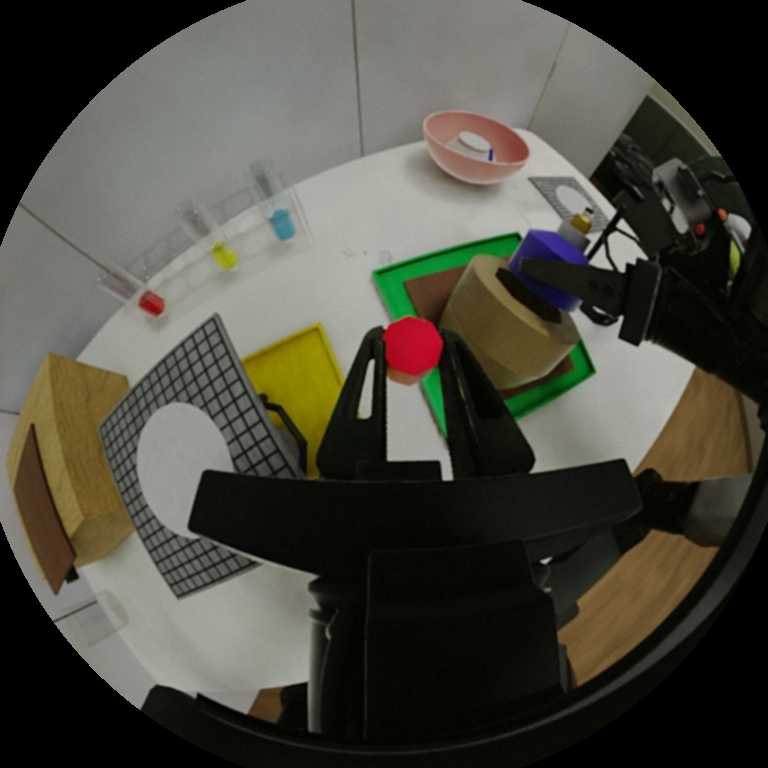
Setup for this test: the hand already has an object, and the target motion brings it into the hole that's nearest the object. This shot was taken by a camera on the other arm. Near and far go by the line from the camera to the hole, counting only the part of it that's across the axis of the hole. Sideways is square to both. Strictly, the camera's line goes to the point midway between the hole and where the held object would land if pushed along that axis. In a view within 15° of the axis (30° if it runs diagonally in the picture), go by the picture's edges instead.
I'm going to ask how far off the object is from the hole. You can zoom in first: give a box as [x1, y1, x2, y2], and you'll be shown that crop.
[470, 180, 660, 370]
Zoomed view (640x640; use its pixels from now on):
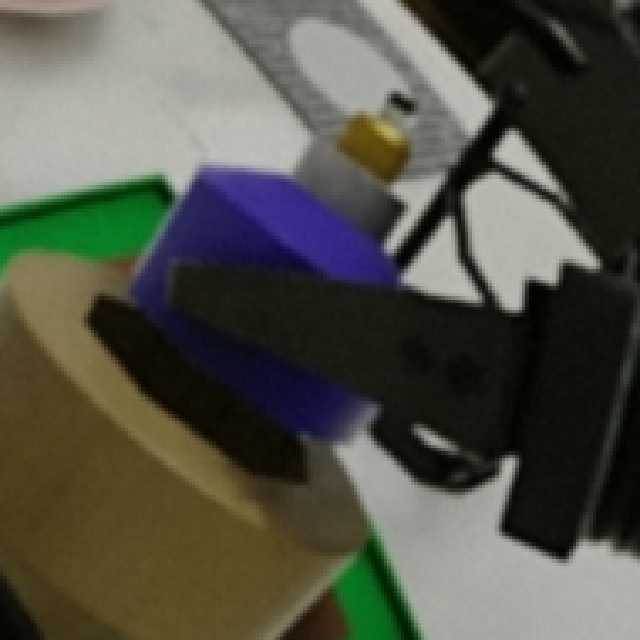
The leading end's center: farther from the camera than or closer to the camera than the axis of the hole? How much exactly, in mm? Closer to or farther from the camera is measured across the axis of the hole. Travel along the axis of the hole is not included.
Can't tell exactly from this view: somewhere between 3 mm closer and 9 mm farther. I'd look again from closer, or from another side.
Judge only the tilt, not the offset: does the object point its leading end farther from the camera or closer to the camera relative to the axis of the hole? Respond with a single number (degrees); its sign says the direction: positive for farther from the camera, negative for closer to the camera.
0
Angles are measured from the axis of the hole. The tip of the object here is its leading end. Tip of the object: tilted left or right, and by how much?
Right by 2°
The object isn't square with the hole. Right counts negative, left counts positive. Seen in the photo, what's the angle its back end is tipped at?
2°
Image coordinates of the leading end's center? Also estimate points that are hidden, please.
(241, 354)
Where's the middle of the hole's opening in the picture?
(202, 384)
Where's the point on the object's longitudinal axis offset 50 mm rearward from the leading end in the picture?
(349, 189)
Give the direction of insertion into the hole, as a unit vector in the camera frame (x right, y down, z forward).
[-0.30, 0.58, 0.75]
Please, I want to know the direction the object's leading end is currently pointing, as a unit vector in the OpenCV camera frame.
[-0.28, 0.61, 0.74]
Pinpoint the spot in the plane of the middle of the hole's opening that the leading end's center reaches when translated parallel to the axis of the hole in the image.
(218, 386)
